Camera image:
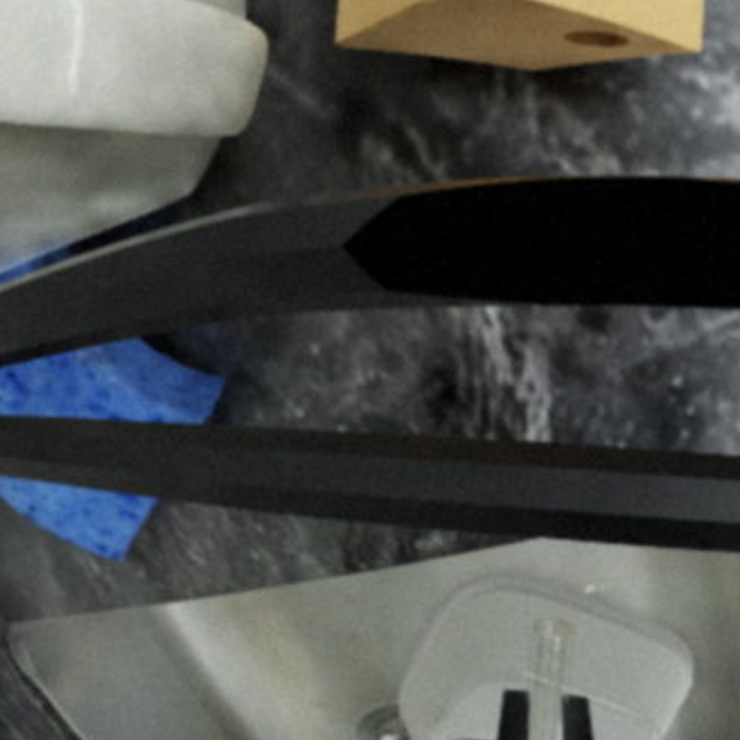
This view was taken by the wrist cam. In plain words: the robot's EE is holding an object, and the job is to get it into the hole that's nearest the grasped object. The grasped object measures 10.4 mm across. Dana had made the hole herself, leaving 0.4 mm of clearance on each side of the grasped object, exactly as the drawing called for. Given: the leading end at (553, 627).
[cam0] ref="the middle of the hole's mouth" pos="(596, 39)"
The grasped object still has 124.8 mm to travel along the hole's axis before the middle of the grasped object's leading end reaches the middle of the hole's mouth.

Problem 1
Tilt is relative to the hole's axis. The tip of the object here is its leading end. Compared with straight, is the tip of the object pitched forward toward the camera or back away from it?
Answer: The tip is pitched back away from the camera.
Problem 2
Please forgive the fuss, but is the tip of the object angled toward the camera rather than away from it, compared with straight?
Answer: No
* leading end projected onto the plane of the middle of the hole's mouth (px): (599, 44)
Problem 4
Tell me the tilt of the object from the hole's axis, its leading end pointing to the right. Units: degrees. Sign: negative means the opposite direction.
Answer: 0
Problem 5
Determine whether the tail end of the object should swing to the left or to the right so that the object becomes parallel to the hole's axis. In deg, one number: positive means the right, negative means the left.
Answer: 0
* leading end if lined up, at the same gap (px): (550, 638)
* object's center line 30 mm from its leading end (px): (544, 726)
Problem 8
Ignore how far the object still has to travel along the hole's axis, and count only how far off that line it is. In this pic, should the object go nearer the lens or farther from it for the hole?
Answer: Nearer
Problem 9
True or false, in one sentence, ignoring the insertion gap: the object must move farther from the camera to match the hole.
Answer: False, it must not move farther from the camera.
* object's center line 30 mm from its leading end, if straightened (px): (546, 709)
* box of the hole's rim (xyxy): [563, 31, 629, 46]
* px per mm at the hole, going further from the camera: 1.3
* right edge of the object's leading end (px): (575, 629)
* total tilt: 13°
